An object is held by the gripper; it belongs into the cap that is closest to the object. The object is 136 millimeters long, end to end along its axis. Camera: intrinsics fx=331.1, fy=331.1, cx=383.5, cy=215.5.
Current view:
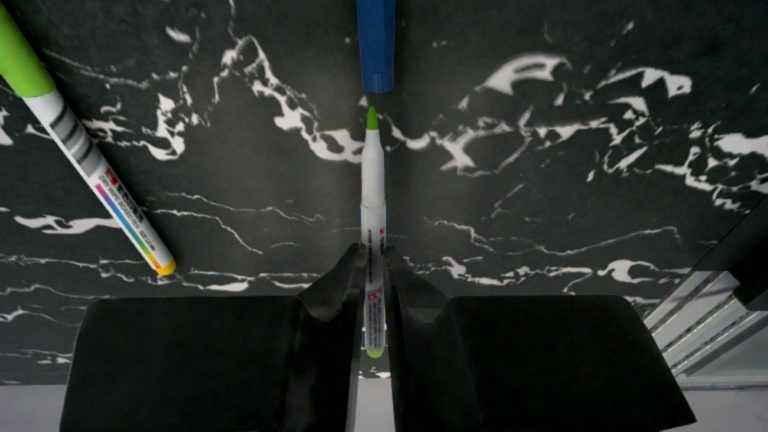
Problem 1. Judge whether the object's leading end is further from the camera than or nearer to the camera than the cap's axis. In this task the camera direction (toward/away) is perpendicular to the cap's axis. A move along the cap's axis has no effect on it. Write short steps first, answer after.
Leading end at [372, 105], cap at [377, 86]
Gap along the axis ≈ 0.8 mm
Pushed straight in, it lands at [372, 103]
Its miss has a component of 16.6 px nearer to the camera
Scale that way ≈ 1.22 px/mm
Offset = 16.6 / 1.22 = 13.6 mm
So: Nearer
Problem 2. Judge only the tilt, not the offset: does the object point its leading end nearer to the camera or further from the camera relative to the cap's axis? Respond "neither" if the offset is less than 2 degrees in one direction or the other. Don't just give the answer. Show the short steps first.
Leading end at [372, 105]
50 mm back along its center line: [373, 228]
If it were straight, that would be at [376, 218]
The difference has a component of 11.1 px nearer to the camera
At about 1.66 px/mm, that's 11.1 / 1.66 = 6.7 mm
Its back end leans asin(6.7 / 50) = 8° that way, so its leading end points further from the camera
So: Further
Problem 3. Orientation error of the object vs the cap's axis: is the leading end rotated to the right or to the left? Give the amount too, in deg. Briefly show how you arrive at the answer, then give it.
Leading end at [372, 105]
50 mm back along its center line: [373, 228]
If it were straight, that would be at [376, 218]
The difference has a component of 2.5 px to the left
At about 2.39 px/mm, that's 2.5 / 2.39 = 1.0 mm
Its back end leans asin(1.0 / 50) = 1° that way, so its leading end points to the right
So: Right, 1 degree
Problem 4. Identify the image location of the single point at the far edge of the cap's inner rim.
[377, 81]
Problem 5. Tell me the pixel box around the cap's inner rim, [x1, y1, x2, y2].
[364, 81, 390, 92]
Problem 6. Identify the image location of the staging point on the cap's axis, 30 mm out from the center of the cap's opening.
[379, 159]
